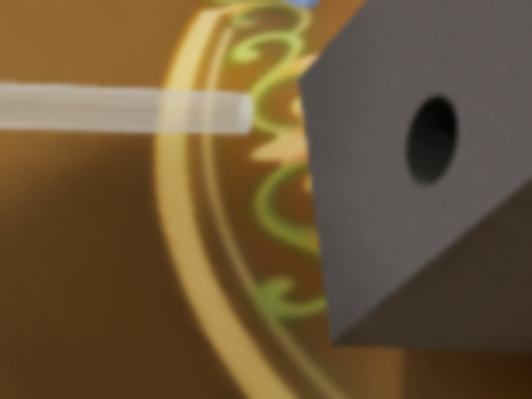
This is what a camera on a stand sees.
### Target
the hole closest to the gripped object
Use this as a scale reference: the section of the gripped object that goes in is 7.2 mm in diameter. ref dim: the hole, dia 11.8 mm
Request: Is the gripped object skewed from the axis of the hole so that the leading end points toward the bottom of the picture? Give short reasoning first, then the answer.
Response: Leading end at (246, 113)
20 mm back along its center line: (57, 107)
If it were straight, that would be at (63, 80)
The difference has a component of 27.9 px toward the bottom of the picture
At about 9.64 px/mm, that's 27.9 / 9.64 = 2.9 mm
Its rear end leans asin(2.9 / 20) = 8° that way, so its leading end points toward the top of the picture
So: No

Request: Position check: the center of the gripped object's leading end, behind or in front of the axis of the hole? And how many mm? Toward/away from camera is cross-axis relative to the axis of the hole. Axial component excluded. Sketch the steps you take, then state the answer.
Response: Leading end at (246, 113), hole at (431, 140)
Gap along the axis ≈ 27.7 mm
Pushed straight in, it lands at (443, 149)
Its miss has a component of 13.7 px toward the viewer
Scale that way ≈ 4.11 px/mm
Offset = 13.7 / 4.11 = 3.3 mm
So: In front, 3.3 mm

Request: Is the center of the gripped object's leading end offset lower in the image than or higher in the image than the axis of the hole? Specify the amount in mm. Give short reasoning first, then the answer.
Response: Leading end at (246, 113), hole at (431, 140)
Gap along the axis ≈ 27.7 mm
Pushed straight in, it lands at (443, 149)
Its miss has a component of 7.2 px toward the bottom of the picture
Scale that way ≈ 7.49 px/mm
Offset = 7.2 / 7.49 = 1.0 mm
So: Lower, 1.0 mm

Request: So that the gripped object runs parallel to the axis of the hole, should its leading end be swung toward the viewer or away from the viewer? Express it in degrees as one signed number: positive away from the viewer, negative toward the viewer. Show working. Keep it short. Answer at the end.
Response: If it were straight, the gripped object would be seen about 67° from end-on
It's seen about 70° from end-on
Its rear end leans 70 - 67 = 3° away from the viewer, so its leading end points toward the viewer
So: 3
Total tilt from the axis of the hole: 9 degrees
